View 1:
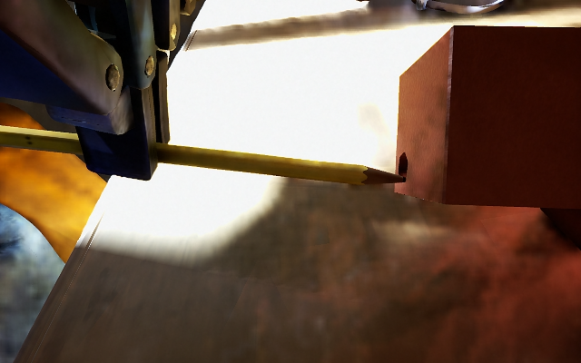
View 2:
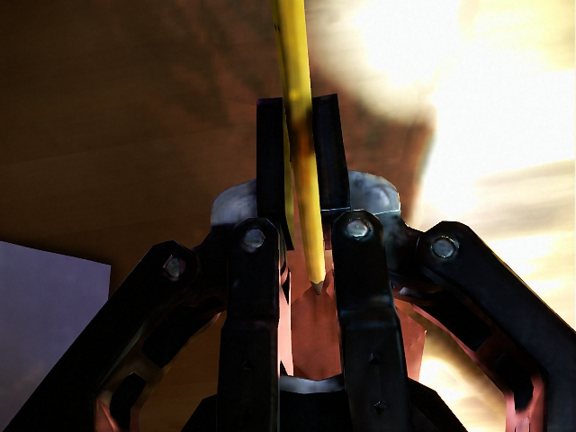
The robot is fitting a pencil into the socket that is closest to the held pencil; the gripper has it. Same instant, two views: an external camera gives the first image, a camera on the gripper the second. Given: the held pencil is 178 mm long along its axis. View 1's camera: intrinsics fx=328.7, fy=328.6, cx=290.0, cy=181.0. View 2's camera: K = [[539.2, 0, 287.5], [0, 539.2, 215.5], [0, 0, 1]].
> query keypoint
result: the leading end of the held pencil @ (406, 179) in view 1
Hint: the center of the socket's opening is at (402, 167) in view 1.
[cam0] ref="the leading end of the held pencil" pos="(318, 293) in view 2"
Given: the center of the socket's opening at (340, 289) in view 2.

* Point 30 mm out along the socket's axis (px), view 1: (326, 164)
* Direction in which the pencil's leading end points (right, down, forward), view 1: [0.99, 0.11, 0.02]
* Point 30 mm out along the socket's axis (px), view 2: (336, 248)
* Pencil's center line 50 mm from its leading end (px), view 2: (311, 228)
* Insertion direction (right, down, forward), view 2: [0.12, 0.65, 0.75]
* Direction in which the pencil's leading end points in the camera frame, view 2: [0.10, 0.59, 0.80]
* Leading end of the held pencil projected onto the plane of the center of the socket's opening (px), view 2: (318, 295)
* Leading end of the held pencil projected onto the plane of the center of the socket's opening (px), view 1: (409, 180)
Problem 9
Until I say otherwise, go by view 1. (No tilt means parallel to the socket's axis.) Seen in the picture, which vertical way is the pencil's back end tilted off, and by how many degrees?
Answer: Up, 4°
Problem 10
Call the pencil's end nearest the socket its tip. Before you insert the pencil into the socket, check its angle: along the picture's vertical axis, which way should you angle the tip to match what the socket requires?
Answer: Up
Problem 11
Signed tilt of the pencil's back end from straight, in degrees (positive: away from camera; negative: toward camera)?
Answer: -2°
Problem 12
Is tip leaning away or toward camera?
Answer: away
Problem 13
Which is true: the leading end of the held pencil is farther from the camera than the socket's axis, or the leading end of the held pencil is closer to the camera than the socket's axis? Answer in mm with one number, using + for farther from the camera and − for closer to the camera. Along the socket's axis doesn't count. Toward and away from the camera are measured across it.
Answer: -8.6
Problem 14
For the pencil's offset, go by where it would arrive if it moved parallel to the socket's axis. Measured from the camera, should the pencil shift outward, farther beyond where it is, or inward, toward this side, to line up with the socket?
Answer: Outward
